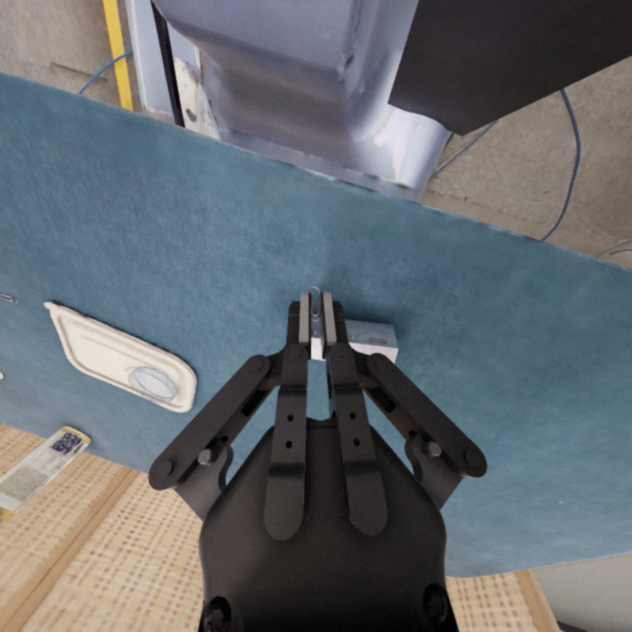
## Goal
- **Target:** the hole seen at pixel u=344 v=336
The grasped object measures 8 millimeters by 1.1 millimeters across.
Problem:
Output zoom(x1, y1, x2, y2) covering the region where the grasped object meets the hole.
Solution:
zoom(240, 260, 360, 380)
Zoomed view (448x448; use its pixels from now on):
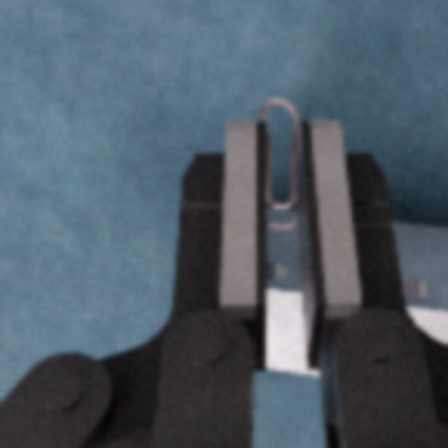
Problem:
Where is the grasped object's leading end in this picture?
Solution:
[279, 228]
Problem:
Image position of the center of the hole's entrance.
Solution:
[392, 285]
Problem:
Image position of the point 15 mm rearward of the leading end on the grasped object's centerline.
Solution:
[280, 163]
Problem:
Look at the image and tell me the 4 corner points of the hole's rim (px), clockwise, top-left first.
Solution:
[361, 272], [426, 280], [425, 299], [358, 290]
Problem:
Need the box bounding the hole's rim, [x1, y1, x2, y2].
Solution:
[358, 272, 426, 299]
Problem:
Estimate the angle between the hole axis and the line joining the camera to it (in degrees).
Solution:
53
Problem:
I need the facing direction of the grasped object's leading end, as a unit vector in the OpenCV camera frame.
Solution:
[-0.01, 0.81, 0.59]
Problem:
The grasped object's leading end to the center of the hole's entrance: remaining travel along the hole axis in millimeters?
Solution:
14 mm
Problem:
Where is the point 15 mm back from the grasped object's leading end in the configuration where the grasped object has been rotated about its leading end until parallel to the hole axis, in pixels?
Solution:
[280, 160]
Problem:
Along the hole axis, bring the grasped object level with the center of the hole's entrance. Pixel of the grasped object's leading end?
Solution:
[279, 287]
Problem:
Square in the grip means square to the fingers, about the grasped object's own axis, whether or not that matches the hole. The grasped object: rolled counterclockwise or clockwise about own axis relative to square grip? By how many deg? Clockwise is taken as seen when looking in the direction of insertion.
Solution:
Can't tell exactly from this view: somewhere between 33° clockwise and 3° clockwise. A closer look or another angle would help.
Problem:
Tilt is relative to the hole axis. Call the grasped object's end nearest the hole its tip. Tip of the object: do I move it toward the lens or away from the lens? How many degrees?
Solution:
Toward the lens, 4°
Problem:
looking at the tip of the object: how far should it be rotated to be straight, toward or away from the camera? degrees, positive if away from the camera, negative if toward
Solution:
-4°
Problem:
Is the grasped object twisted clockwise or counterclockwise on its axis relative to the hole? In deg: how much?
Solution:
Hard to tell from this view: probably between 5° clockwise and 26° counterclockwise. I'd look again from closer, or from another side.
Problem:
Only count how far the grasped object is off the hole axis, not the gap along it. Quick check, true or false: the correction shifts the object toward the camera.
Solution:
False
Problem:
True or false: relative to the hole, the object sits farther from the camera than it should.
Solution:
False
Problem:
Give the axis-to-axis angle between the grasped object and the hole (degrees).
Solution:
4
